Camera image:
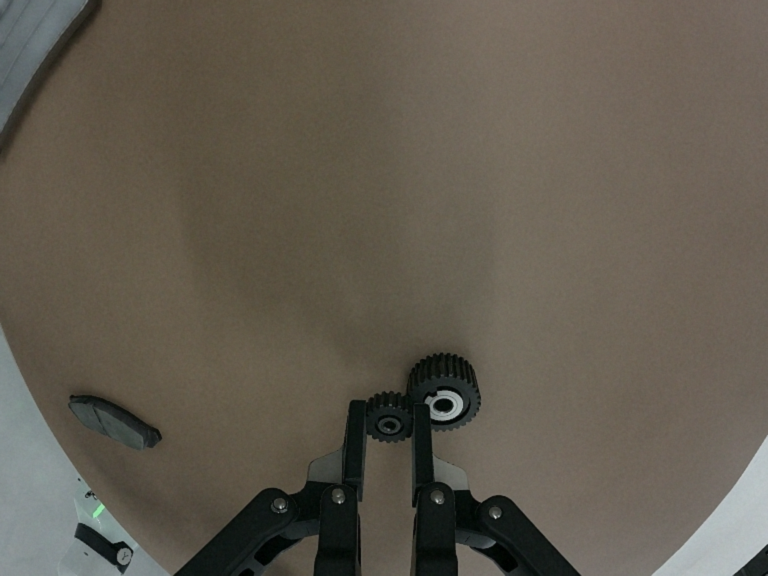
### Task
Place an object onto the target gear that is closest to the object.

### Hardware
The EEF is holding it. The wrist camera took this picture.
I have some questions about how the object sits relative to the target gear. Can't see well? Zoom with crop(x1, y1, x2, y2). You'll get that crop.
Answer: crop(250, 250, 540, 540)
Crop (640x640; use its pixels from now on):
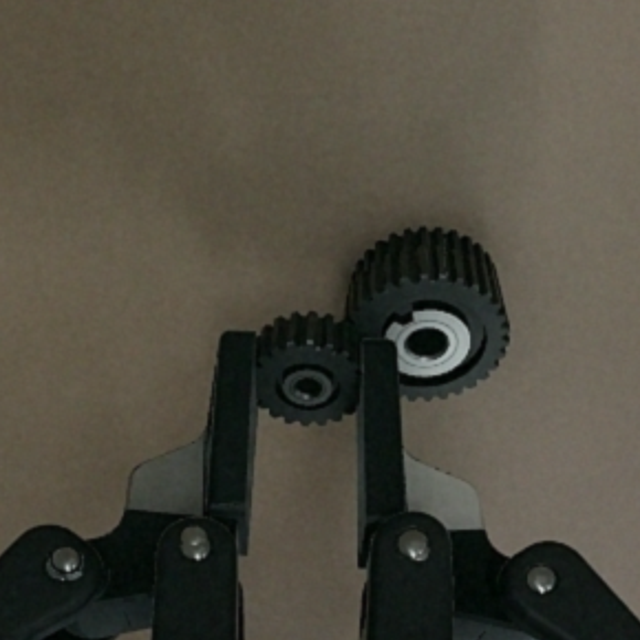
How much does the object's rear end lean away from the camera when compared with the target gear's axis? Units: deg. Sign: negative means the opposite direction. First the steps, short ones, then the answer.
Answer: Leading end at (310, 354)
10 mm back along its center line: (307, 389)
If it were straight, that would be at (305, 389)
The difference has a component of 0.2 px towards the camera
At about 3.83 px/mm, that's 0.2 / 3.83 = 0.1 mm
Its rear end leans asin(0.1 / 10) = 1° that way, so its leading end points away from the camera
Answer: -1
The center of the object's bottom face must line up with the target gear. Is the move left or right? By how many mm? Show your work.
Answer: Leading end at (310, 354), target gear at (426, 345)
Gap along the axis ≈ 0.4 mm
Pushed straight on, it lands at (310, 353)
Its miss has a component of 116.4 px left
Scale that way ≈ 5.2 px/mm
Offset = 116.4 / 5.2 = 22.4 mm
Answer: Right, 22.4 mm
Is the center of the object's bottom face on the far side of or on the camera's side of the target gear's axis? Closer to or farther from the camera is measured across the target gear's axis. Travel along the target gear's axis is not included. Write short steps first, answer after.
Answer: Leading end at (310, 354), target gear at (426, 345)
Gap along the axis ≈ 0.4 mm
Pushed straight on, it lands at (310, 353)
Its miss has a component of 9.3 px away from the camera
Scale that way ≈ 3.85 px/mm
Offset = 9.3 / 3.85 = 2.4 mm
Answer: Far side
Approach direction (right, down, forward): [0.09, -0.36, 0.93]
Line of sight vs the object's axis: 41°
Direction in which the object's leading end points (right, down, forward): [0.07, -0.35, 0.93]
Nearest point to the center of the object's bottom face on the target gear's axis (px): (426, 346)
